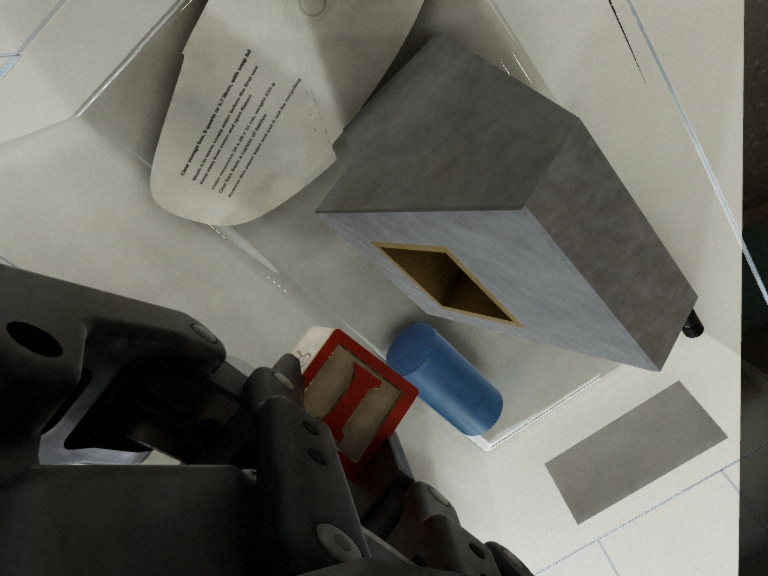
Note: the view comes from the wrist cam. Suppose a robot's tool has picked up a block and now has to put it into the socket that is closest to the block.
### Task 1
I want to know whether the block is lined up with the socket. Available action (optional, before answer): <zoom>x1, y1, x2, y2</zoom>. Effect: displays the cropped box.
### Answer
<zoom>210, 110, 570, 470</zoom>
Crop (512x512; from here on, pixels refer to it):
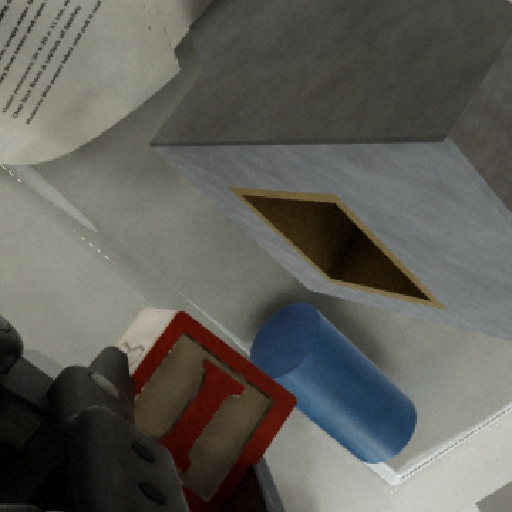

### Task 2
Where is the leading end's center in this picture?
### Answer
[217, 349]

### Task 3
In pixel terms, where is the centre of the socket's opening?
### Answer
[332, 245]

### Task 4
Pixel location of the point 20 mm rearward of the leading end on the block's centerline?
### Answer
[159, 431]

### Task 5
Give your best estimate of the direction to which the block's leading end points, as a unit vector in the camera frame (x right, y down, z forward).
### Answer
[0.56, -0.79, 0.24]

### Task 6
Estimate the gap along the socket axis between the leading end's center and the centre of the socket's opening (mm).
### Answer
29.7 mm

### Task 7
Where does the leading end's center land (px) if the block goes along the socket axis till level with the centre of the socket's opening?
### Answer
[294, 233]

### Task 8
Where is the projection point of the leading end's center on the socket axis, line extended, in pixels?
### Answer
[253, 368]

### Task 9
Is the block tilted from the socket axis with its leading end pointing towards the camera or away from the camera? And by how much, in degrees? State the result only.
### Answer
away, 1°

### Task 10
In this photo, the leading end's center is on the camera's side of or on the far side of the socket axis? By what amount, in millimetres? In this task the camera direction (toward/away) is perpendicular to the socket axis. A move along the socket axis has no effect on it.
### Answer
far side, 7.3 mm

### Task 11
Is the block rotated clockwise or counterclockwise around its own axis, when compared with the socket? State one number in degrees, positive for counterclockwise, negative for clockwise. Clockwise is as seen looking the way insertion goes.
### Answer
15

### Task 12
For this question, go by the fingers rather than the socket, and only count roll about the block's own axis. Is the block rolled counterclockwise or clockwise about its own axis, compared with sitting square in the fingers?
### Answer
clockwise

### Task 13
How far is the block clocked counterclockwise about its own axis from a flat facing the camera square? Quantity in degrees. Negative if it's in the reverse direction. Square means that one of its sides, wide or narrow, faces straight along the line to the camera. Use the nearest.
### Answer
-17

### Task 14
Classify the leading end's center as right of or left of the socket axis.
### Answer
left

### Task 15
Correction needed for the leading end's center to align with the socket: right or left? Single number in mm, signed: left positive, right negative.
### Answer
-8.1

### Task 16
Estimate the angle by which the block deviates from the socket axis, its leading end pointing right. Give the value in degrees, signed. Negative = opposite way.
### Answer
1

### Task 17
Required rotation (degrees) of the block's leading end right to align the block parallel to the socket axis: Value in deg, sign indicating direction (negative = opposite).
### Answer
-1
